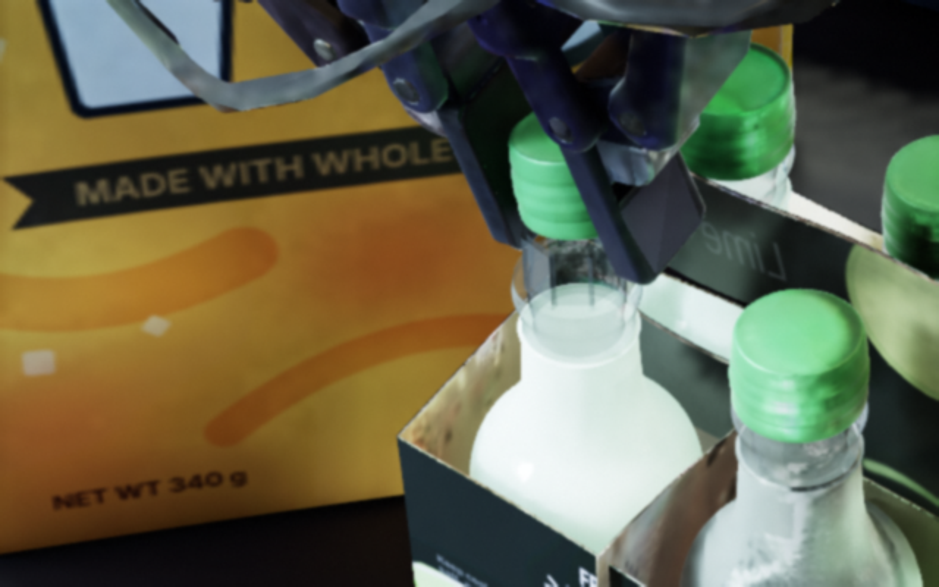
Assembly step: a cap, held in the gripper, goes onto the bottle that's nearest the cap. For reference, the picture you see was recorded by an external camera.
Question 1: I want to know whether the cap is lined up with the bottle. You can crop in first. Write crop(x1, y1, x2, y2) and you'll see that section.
crop(470, 90, 700, 320)
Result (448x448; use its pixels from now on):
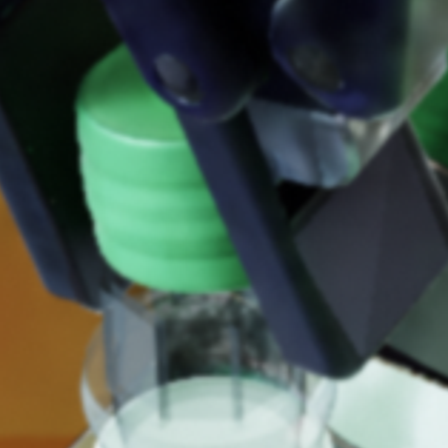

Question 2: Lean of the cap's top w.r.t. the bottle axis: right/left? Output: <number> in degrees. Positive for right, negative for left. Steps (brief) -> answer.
Bottom at [225, 229]
10 mm back along its center line: [210, 143]
If it were straight, that would be at [222, 153]
The difference has a component of 11.3 px left
At about 10.22 px/mm, that's 11.3 / 10.22 = 1.1 mm
Its top leans asin(1.1 / 10) = 6° that way, so its bottom points right
So: -6

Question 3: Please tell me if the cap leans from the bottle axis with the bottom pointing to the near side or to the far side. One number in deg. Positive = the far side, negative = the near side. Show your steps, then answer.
If it were straight, the cap would be seen about 48° from end-on
It's seen about 59° from end-on
Its top leans 59 - 48 = 11° to the far side, so its bottom points to the near side
So: -11

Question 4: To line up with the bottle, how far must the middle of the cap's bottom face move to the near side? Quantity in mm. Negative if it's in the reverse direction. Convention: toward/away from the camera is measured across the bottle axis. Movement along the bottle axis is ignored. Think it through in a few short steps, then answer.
Bottom at [225, 229], bottle at [202, 261]
Gap along the axis ≈ 3.0 mm
Pushed straight on, it lands at [227, 252]
Its miss has a component of 7.3 px to the far side
Scale that way ≈ 6.74 px/mm
Offset = 7.3 / 6.74 = 1.1 mm
So: 1.1
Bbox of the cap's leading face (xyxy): [99, 162, 352, 299]
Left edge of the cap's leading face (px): [97, 248]
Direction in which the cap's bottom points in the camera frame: [0.17, 0.83, 0.53]
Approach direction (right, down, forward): [0.06, 0.73, 0.68]
